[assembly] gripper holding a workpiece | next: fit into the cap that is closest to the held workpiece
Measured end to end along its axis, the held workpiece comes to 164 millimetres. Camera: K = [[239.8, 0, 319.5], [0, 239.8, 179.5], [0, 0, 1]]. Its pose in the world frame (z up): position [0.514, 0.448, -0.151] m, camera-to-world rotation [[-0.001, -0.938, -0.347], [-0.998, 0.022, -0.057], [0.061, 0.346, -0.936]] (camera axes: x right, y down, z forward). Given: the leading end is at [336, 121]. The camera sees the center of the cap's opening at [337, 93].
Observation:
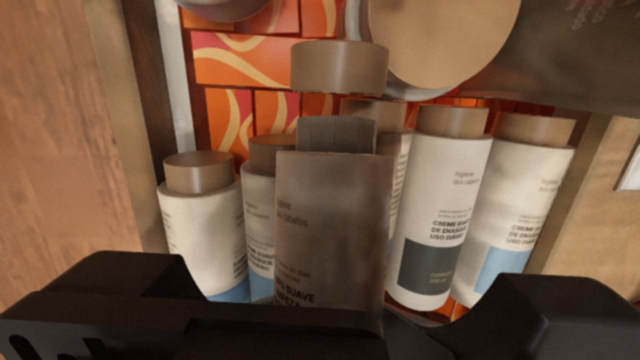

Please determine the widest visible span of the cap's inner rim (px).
84

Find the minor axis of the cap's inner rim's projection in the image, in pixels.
1

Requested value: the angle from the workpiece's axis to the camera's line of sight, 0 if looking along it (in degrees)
83

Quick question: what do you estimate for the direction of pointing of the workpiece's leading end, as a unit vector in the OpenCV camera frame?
[0.04, -0.99, -0.12]

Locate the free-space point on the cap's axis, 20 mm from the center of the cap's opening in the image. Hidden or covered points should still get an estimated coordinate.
[334, 134]

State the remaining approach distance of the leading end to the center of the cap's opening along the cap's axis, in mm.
13.0 mm

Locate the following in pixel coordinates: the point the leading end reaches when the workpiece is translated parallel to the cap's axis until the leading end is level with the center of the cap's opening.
[338, 93]

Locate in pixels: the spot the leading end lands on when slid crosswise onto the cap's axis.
[335, 120]

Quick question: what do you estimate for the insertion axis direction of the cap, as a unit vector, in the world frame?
[1.00, -0.05, -0.01]

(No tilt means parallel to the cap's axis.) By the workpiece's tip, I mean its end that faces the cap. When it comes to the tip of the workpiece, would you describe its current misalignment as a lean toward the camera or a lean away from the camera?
Away

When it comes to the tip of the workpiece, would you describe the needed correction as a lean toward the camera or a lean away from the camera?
Toward

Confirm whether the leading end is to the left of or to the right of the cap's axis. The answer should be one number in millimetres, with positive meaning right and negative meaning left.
0.6

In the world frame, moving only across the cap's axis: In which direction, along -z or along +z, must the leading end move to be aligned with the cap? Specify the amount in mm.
Can't tell exactly from this view: probably between 13.0 mm -z and 3.0 mm +z. A closer look or another angle would help.

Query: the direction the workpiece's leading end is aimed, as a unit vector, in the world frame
[0.97, -0.06, -0.23]
